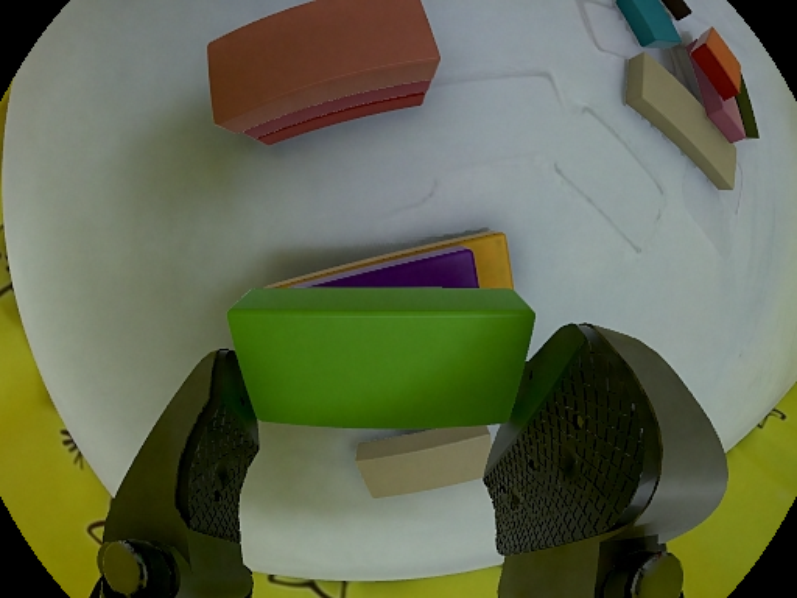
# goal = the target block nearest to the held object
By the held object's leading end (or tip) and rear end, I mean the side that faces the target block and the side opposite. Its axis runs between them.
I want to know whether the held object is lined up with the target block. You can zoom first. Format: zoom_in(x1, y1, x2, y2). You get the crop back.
zoom_in(180, 120, 560, 500)
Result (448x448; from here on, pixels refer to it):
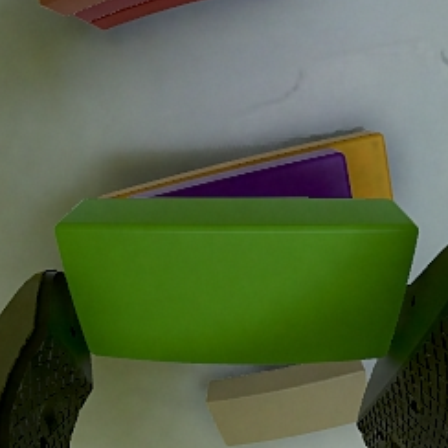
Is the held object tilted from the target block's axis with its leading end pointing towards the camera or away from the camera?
towards
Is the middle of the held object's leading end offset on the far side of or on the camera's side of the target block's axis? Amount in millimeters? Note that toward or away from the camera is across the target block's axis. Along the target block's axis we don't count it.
0 mm
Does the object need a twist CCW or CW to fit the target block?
It needs a 13° twist CCW.
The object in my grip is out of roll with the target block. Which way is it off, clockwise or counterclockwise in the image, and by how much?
Clockwise, by 13°.
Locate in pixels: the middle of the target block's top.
(238, 236)
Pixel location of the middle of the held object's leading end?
(236, 266)
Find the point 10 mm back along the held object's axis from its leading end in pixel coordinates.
(234, 297)
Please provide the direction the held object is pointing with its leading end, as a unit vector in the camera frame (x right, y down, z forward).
[-0.01, -0.39, 0.92]
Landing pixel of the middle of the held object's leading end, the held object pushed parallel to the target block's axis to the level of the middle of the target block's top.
(239, 234)
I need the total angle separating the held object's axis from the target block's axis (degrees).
8°
